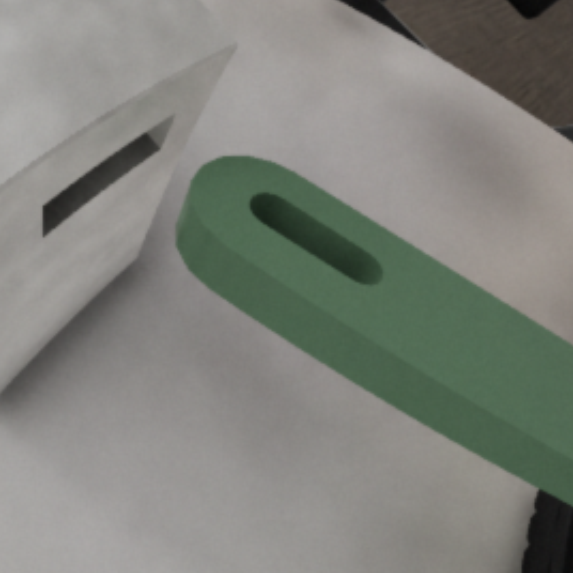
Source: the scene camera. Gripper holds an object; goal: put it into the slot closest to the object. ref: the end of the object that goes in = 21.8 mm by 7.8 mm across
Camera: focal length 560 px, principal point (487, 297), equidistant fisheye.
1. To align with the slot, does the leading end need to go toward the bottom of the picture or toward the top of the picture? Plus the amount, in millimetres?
down, 7 mm
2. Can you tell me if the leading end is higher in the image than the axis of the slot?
yes
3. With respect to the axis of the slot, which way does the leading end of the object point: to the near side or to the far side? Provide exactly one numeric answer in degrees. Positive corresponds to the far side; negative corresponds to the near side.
+5.6
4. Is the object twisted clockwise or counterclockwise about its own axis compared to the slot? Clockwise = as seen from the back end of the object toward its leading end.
clockwise
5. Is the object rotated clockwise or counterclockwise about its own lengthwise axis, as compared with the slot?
clockwise
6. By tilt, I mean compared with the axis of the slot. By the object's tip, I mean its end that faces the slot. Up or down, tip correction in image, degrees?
Up 13.0°
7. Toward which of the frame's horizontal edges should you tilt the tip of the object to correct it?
Toward the top edge
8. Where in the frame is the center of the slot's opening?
(108, 172)
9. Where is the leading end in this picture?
(194, 187)
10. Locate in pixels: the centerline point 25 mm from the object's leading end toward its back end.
(350, 286)
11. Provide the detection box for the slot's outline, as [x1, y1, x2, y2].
[41, 112, 177, 239]
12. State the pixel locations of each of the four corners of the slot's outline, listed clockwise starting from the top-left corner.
(43, 205), (177, 112), (161, 149), (41, 239)
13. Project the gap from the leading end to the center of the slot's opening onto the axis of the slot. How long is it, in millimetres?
10 mm
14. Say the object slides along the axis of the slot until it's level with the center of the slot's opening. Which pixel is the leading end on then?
(147, 134)
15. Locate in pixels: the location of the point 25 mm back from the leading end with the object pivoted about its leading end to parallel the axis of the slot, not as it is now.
(322, 320)
